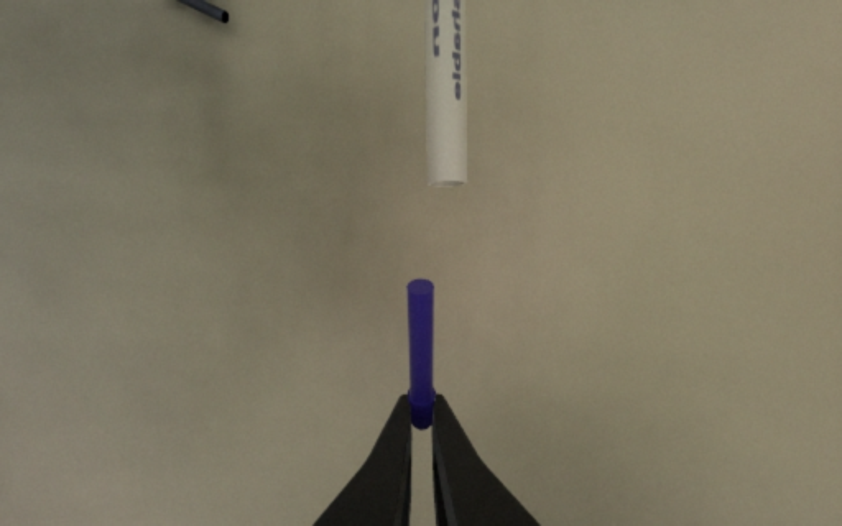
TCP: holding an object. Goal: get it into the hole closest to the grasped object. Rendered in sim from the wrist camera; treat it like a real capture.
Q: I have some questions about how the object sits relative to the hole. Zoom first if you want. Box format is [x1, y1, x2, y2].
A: [270, 120, 570, 420]
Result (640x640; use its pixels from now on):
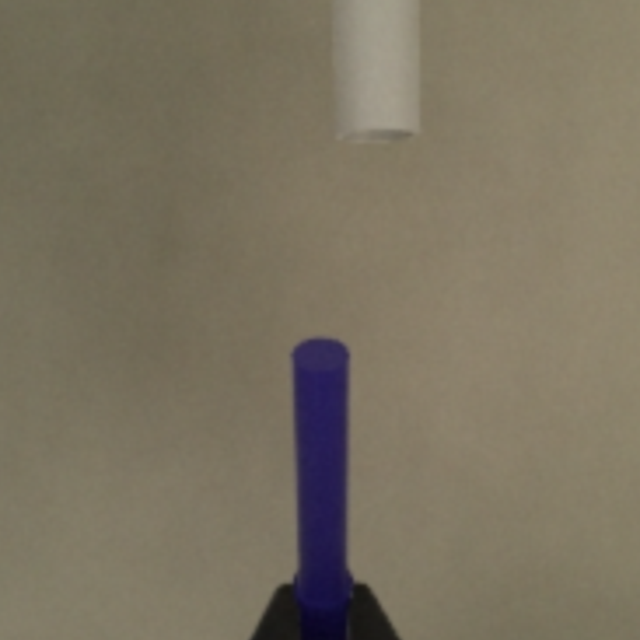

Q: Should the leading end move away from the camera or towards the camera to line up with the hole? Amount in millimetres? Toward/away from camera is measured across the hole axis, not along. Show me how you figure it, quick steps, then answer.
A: Leading end at [320, 354], hole at [377, 136]
Gap along the axis ≈ 21.6 mm
Pushed straight in, it lands at [315, 141]
Its miss has a component of 4.0 px away from the camera
Scale that way ≈ 1.52 px/mm
Offset = 4.0 / 1.52 = 2.6 mm
So: 2.6 mm towards

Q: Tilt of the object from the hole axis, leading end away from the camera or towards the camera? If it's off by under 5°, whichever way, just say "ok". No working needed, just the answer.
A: Towards

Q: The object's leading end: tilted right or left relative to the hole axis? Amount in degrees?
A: 2° right
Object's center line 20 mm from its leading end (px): [322, 491]
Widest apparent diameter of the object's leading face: 58 px
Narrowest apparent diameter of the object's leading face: 34 px
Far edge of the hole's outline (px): [376, 141]
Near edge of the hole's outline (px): [379, 130]
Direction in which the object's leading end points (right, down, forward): [-0.01, -0.85, -0.53]
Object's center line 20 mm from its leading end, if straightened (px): [324, 542]
